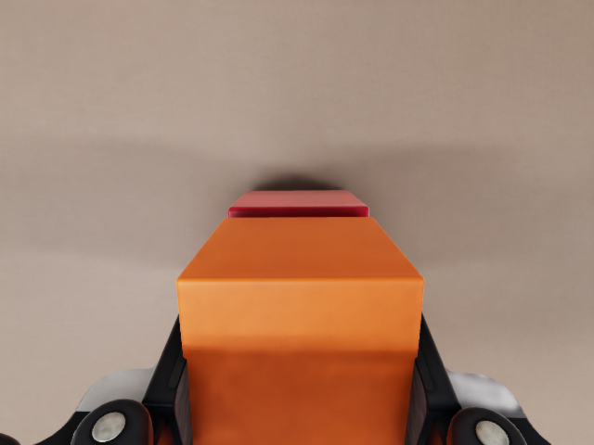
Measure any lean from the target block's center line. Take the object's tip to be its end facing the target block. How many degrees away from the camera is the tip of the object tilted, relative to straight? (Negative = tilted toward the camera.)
-3°

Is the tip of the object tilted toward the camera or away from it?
toward

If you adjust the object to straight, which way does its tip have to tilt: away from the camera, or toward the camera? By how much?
Away from the camera, 3 degrees

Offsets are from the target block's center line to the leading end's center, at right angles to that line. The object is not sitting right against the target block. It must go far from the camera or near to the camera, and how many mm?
Near to the camera, by 3.0 mm.

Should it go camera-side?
Yes.

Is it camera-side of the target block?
No.
